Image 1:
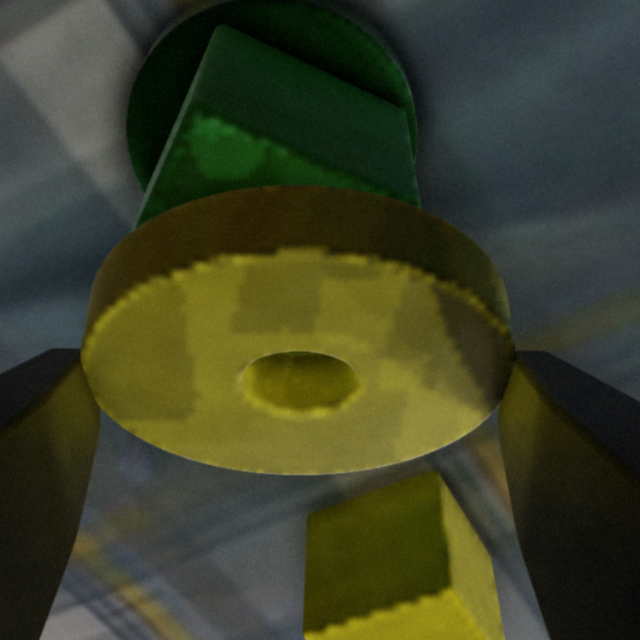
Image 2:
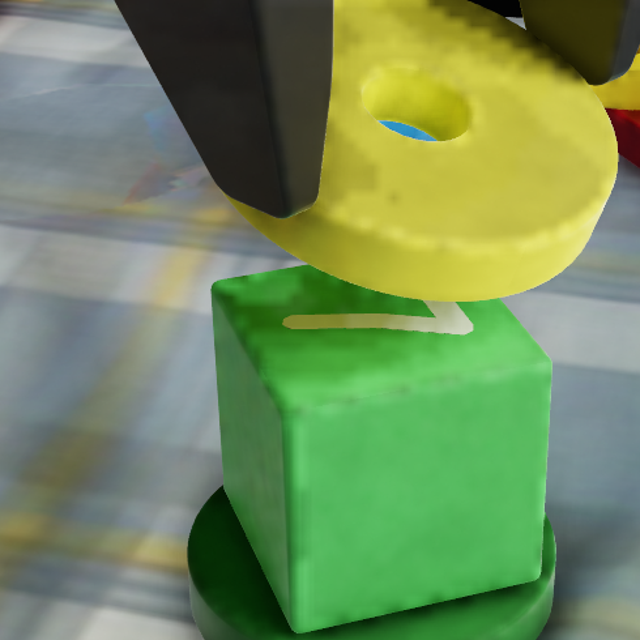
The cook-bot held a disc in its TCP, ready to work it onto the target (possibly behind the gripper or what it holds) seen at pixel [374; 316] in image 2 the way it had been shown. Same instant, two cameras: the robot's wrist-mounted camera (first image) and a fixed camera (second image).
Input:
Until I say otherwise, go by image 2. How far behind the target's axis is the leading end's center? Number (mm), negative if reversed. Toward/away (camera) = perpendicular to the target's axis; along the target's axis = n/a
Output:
5.3
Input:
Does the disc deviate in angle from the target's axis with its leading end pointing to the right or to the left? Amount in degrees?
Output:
15° left
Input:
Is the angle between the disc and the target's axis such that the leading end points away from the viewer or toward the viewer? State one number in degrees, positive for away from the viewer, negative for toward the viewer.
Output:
14
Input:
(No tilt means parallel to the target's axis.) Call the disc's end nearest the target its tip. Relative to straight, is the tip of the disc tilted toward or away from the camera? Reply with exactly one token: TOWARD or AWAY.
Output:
AWAY
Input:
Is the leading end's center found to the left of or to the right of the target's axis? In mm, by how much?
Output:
2.7 mm right
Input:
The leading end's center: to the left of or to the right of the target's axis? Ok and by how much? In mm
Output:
2.7 mm right
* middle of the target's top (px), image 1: [258, 256]
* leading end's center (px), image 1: [299, 321]
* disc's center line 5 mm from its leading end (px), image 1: [299, 361]
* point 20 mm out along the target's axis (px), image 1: [244, 355]
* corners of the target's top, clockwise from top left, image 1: [188, 100], [426, 207], [316, 383], [102, 301]
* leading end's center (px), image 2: [398, 159]
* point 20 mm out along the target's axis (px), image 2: [372, 148]
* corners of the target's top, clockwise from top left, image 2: [205, 277], [452, 233], [558, 358], [283, 412]
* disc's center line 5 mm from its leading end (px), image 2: [410, 122]
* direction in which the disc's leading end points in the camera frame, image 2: [-0.22, 0.66, 0.72]
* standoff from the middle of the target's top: 16.3 mm
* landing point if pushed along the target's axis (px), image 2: [398, 292]
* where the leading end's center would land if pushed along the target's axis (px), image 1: [304, 243]
